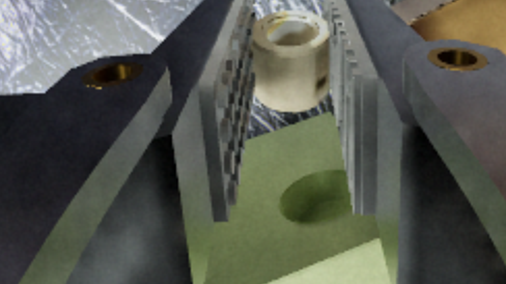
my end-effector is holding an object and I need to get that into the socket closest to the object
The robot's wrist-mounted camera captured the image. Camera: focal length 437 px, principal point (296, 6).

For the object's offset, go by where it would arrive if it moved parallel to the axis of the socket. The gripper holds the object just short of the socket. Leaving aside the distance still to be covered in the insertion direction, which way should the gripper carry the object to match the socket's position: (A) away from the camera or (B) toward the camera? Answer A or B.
A
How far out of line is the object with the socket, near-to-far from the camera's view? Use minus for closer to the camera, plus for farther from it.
-4.9 mm
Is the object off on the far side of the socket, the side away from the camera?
No
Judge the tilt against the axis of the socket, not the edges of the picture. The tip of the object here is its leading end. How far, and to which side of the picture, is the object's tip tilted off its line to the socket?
11° to the left
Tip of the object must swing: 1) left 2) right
2
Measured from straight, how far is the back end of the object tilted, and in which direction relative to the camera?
22°, toward the camera
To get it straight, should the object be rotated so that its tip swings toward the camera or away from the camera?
Toward the camera
